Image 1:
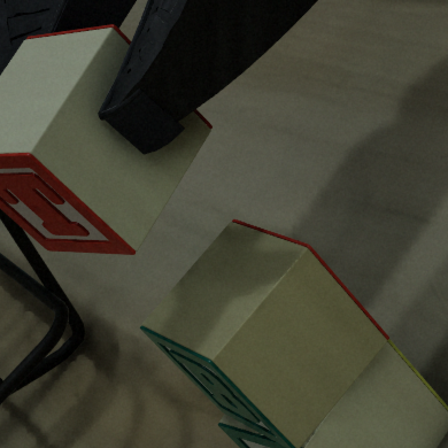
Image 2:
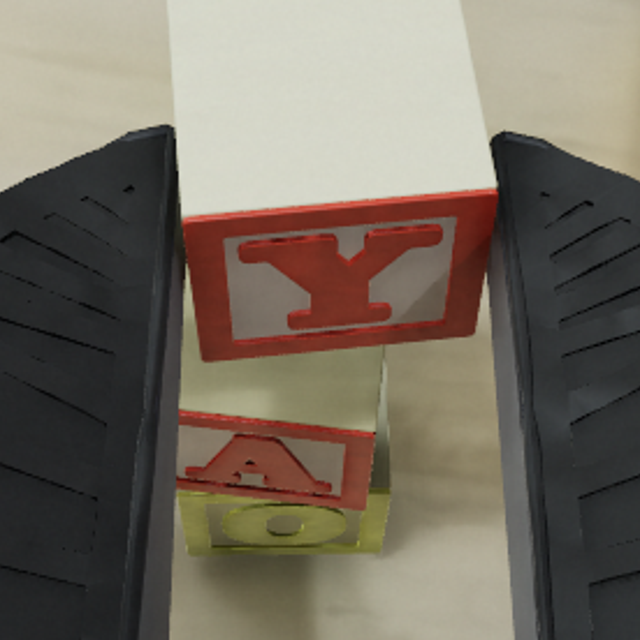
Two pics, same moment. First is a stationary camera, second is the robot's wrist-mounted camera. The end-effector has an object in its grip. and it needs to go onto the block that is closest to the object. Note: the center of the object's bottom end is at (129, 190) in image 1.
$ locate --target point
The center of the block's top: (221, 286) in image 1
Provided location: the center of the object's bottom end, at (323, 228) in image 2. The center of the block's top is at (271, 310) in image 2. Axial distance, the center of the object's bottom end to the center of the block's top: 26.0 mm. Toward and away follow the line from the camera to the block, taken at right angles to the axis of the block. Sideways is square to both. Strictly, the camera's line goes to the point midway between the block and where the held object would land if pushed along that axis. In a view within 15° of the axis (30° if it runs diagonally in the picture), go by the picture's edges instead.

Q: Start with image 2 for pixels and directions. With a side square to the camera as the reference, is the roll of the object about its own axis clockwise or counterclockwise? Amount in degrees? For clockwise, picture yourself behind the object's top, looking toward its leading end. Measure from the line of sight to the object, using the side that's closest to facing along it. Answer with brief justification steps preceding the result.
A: Across its leading end, its midline runs from (192, 241) to (453, 216)
Square to the camera, that would run from (191, 228) to (455, 228)
So it's rolled about 6° counterclockwise
=> Counterclockwise, 6°
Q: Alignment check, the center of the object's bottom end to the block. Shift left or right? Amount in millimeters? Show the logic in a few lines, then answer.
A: Leading end at (323, 228), block at (271, 310)
Gap along the axis ≈ 26.0 mm
Pushed straight on, it lands at (319, 323)
Its miss has a component of 48.4 px right
Scale that way ≈ 8.05 px/mm
Offset = 48.4 / 8.05 = 6.0 mm
=> Left, 6.0 mm
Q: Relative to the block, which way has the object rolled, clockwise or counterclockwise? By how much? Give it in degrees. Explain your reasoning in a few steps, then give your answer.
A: Across its leading end, its midline runs from (192, 241) to (453, 216)
Matched to the block, that would run from (193, 215) to (455, 241)
So it's rolled about 13° counterclockwise
=> Counterclockwise, 13°
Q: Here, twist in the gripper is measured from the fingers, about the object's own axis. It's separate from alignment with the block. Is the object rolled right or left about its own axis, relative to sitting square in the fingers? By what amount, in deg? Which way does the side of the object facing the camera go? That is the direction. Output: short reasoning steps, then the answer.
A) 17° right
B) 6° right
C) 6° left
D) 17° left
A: Across its leading end, its midline runs from (192, 241) to (453, 216)
Square in the fingers, that would run from (191, 229) to (455, 228)
So it's rolled about 6° right
=> B
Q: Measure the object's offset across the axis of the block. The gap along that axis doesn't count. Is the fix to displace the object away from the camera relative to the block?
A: Yes
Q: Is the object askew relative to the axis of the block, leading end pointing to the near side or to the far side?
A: Near side
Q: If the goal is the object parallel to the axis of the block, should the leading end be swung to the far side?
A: Yes
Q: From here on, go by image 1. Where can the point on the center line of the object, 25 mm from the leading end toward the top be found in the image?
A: (42, 106)
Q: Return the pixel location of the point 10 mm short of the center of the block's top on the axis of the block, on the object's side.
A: (191, 254)
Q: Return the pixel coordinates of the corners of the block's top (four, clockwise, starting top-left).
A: (232, 217), (310, 243), (209, 363), (137, 327)
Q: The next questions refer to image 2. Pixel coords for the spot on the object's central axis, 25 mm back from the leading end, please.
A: (323, 99)
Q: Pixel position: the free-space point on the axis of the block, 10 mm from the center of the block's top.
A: (270, 276)
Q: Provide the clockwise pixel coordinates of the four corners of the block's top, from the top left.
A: (174, 191), (400, 216), (376, 439), (133, 411)
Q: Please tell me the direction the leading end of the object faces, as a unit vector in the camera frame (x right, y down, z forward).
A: [-0.01, 0.56, 0.83]
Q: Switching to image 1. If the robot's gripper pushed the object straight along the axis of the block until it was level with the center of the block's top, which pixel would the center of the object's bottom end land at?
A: (209, 276)
